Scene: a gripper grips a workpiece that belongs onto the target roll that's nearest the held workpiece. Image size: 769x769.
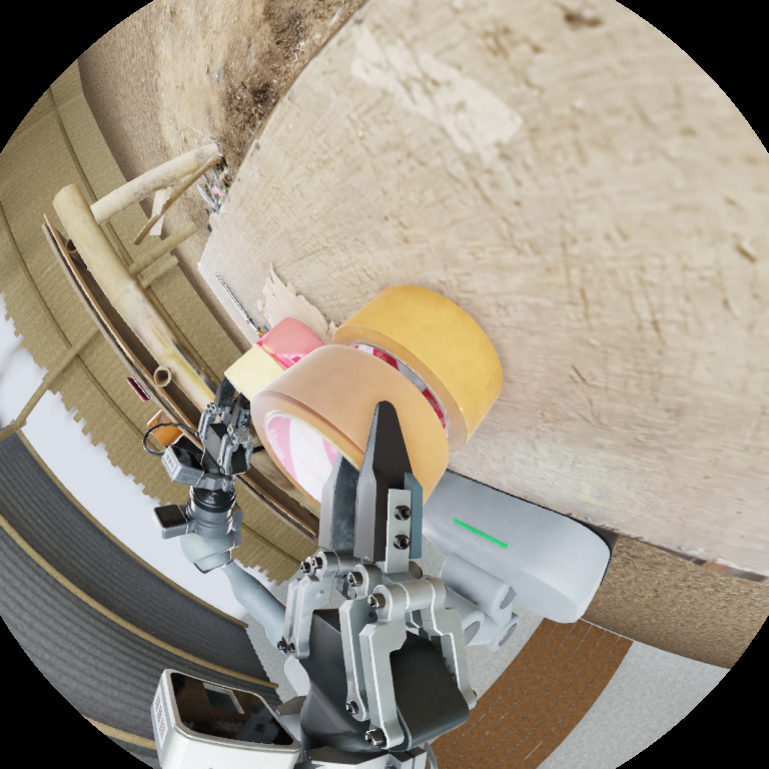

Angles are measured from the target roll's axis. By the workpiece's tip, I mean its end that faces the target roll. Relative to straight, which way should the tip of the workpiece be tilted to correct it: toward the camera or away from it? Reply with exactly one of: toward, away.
toward
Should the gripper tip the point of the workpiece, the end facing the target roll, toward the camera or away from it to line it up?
Toward the camera
